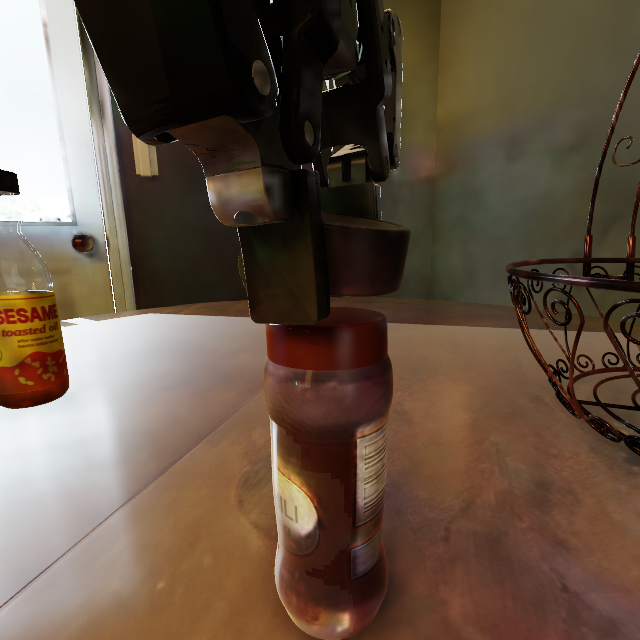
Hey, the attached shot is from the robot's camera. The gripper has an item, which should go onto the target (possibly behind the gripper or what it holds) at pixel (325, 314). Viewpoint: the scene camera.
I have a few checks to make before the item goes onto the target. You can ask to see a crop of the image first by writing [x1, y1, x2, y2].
[230, 170, 450, 390]
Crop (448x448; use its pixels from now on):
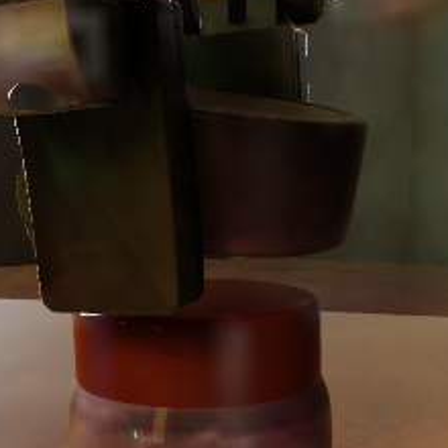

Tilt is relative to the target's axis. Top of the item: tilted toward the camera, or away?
Toward

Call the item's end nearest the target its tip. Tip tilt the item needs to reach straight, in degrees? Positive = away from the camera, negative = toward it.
-9°

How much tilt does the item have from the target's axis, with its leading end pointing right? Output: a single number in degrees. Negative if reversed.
-8

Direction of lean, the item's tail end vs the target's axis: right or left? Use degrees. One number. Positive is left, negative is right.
-8

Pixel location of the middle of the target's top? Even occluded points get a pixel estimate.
x=195, y=294

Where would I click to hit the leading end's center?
x=193, y=215

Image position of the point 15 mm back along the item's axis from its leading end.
x=205, y=122

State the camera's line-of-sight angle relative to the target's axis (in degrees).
80°

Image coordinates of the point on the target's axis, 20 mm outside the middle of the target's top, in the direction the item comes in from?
x=193, y=172

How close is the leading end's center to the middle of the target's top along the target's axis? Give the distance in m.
0.0132 m

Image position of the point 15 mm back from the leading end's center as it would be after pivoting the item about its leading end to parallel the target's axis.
x=192, y=121

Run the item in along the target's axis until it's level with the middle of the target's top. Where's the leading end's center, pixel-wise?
x=195, y=293
